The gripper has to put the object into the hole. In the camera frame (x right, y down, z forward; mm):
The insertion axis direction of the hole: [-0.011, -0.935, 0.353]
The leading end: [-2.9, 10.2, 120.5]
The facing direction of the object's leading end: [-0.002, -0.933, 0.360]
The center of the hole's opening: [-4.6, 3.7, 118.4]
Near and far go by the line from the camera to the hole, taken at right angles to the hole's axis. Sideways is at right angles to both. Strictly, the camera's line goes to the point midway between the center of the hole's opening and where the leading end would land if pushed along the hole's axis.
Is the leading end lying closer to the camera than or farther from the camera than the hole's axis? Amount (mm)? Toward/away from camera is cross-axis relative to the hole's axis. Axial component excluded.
farther, 4.2 mm

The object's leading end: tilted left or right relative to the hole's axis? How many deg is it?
right, 0.5°

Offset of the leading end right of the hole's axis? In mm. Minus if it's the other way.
1.8

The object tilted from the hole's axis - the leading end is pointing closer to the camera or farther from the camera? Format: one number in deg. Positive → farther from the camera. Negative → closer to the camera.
0.4
